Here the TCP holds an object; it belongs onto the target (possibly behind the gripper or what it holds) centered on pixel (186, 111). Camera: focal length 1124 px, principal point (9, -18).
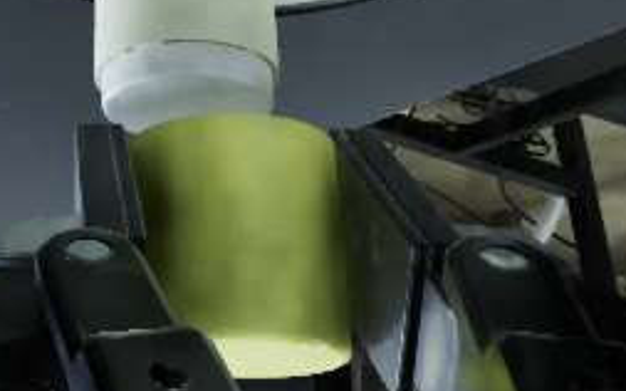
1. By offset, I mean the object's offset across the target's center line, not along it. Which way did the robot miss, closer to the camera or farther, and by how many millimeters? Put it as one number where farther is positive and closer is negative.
+5.1 mm
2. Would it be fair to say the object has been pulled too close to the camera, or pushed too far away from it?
pushed
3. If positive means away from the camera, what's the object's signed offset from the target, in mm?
+5.1 mm
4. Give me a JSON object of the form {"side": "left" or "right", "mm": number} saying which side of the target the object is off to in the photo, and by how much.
{"side": "right", "mm": 5.8}
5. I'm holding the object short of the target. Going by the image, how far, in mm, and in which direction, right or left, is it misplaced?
5.8 mm, right
